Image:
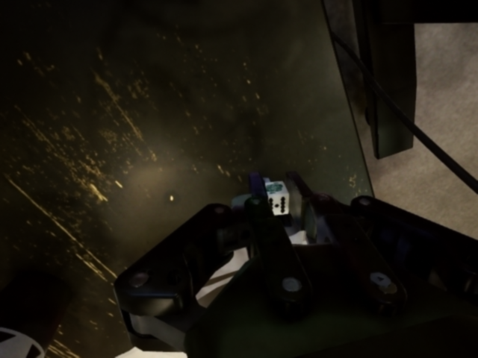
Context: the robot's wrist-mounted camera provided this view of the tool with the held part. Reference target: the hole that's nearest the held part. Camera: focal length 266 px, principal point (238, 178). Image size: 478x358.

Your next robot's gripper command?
Turn the held part 4° clockwise, as seen from its tail end. Then slide it straight in.
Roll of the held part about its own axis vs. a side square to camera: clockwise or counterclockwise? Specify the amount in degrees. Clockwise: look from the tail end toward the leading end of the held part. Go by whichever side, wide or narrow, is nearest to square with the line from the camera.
Counterclockwise, 14°
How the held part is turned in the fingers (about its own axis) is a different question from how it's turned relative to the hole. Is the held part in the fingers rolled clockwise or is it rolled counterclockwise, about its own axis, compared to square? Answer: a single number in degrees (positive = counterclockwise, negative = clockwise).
+3
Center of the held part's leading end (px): (273, 208)
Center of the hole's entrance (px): (273, 217)
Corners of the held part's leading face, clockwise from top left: (259, 202), (282, 200), (289, 214), (264, 217)
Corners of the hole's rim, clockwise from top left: (259, 210), (284, 209), (289, 225), (262, 226)
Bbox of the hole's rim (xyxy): [259, 209, 289, 226]
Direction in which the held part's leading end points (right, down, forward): [0.05, 0.86, 0.51]
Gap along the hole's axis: 8 mm
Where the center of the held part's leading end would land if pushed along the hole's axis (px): (273, 217)
